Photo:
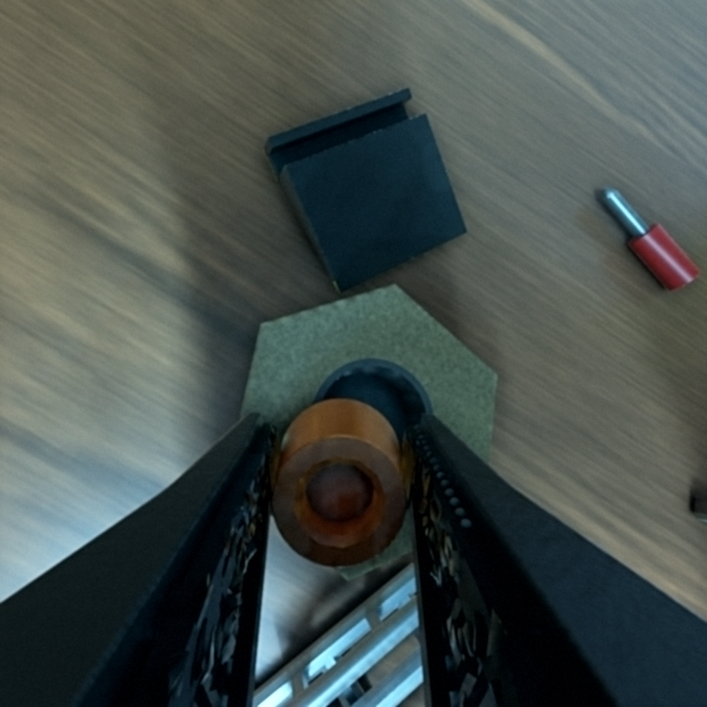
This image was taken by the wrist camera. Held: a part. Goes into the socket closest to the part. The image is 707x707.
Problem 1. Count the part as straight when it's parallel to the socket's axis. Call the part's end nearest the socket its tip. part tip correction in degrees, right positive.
-10
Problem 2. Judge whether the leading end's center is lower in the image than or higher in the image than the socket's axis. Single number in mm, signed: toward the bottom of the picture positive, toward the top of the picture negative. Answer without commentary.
9.3
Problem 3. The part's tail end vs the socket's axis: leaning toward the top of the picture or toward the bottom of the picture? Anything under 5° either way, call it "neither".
Down
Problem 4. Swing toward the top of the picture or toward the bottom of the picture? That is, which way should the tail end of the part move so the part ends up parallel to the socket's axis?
Up
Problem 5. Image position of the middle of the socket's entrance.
[373, 421]
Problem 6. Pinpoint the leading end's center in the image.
[340, 458]
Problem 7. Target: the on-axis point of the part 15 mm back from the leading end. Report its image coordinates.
[340, 478]
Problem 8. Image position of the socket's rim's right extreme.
[427, 421]
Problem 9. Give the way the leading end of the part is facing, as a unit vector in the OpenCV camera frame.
[-0.03, -0.04, 1.00]
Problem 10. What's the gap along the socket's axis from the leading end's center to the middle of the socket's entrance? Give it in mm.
Unclear when looking along the axis: about 2 to 15 mm. A side view would settle it.
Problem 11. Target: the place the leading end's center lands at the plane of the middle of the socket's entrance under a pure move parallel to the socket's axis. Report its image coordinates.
[336, 456]
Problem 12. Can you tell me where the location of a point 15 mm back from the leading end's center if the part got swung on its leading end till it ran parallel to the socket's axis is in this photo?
[352, 462]
